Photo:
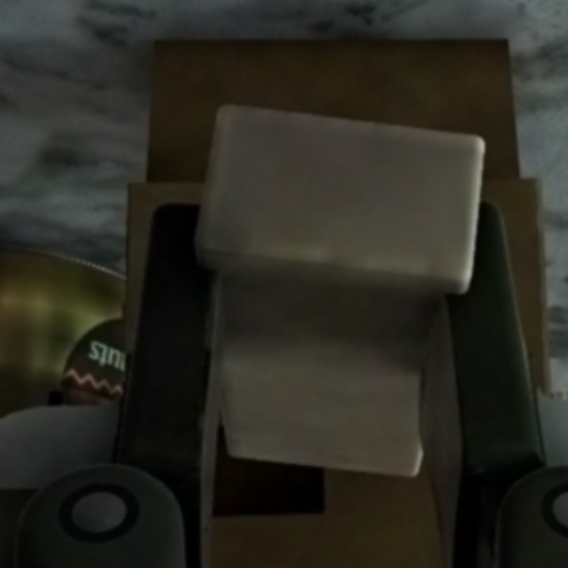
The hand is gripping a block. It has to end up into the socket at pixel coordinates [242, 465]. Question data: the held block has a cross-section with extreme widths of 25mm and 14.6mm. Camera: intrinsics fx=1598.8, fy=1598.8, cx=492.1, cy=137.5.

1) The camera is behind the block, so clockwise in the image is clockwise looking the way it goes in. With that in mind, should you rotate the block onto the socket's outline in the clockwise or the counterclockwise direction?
Rotate it in the counterclockwise direction.

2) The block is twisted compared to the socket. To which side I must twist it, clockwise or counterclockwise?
Counterclockwise

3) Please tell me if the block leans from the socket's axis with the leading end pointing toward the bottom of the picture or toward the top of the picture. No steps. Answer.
Down

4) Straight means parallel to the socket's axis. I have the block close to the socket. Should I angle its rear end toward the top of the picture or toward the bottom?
Bottom

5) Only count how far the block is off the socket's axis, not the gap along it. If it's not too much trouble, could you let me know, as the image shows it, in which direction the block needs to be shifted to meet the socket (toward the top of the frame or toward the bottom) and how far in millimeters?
Toward the bottom of the frame, 4 mm

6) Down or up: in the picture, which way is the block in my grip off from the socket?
up

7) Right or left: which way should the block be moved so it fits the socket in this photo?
left

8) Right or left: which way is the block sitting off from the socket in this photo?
right

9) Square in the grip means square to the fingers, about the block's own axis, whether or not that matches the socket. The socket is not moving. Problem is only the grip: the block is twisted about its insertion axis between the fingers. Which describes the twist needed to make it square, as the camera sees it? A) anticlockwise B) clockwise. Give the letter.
A

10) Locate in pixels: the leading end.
[329, 414]

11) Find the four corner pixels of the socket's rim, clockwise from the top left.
[161, 418], [323, 414], [324, 512], [159, 518]

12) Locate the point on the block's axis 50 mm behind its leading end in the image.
[337, 284]

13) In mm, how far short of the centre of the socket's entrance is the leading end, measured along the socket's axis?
Unclear when looking along the axis: probably 25 to 52 mm. A side view would help.

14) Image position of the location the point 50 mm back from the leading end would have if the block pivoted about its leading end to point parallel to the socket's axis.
[333, 376]

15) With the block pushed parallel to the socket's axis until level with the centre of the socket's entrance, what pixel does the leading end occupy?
[327, 437]

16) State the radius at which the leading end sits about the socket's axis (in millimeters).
14 mm
